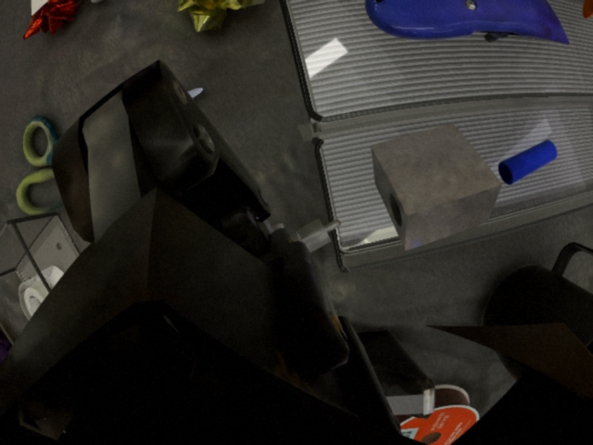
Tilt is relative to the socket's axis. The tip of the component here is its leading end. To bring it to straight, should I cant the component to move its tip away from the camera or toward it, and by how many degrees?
Tip toward the camera, 4°

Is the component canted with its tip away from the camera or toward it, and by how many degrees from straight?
Tip away from the camera, 4°

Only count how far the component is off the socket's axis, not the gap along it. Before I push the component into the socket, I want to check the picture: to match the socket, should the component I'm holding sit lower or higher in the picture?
lower

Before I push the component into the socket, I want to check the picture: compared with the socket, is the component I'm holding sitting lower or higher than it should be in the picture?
higher

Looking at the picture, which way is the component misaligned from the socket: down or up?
Up

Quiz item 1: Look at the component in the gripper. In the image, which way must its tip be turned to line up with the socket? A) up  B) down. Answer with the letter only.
B
